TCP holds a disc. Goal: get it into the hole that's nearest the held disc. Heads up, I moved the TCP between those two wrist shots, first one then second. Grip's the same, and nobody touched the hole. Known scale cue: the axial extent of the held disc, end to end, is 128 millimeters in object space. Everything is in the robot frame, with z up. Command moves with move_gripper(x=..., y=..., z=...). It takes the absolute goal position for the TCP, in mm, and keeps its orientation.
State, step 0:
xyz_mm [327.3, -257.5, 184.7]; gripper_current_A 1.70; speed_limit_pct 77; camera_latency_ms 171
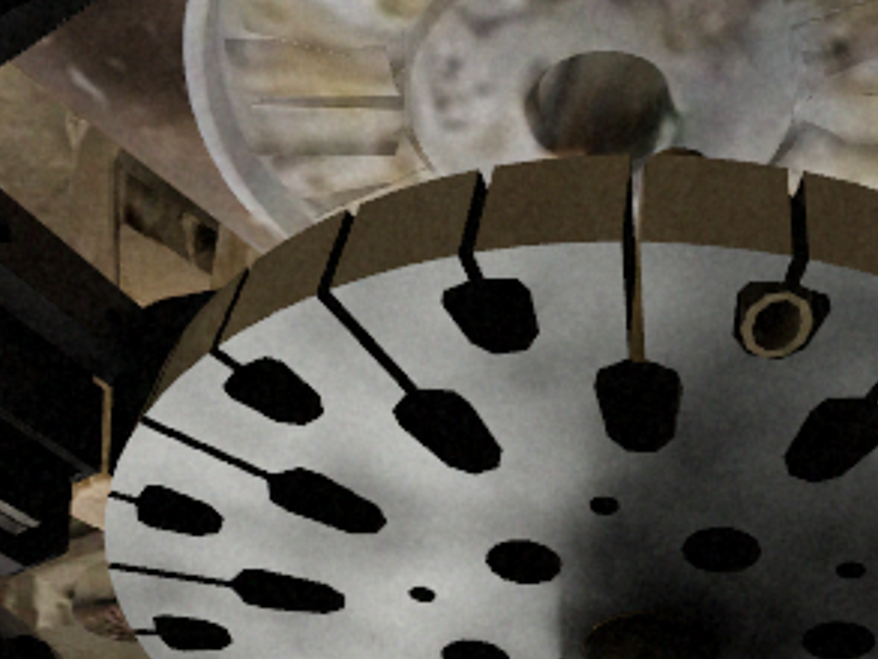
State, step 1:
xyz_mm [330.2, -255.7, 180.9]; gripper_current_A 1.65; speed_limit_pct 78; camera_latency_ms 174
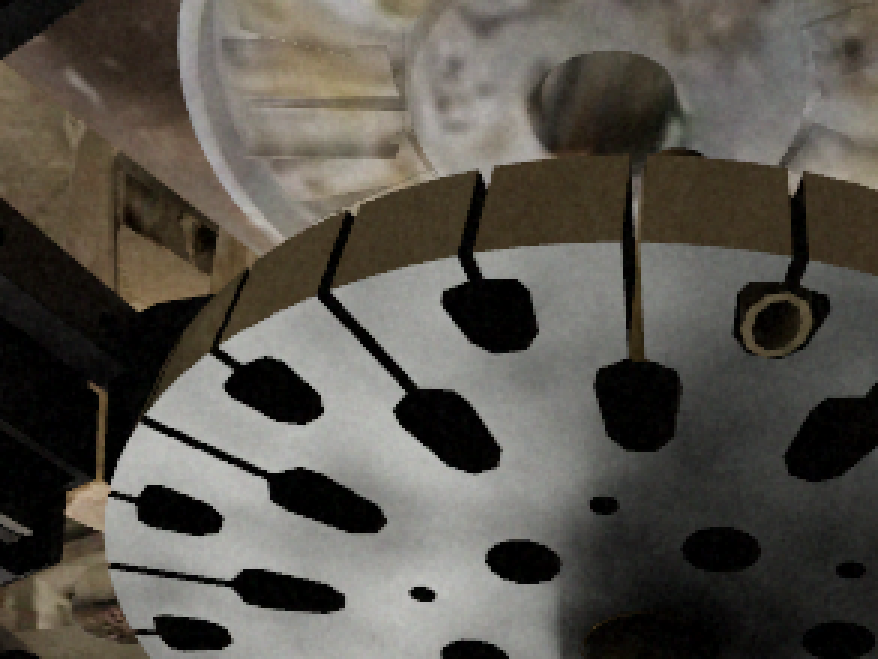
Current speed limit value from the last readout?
78%
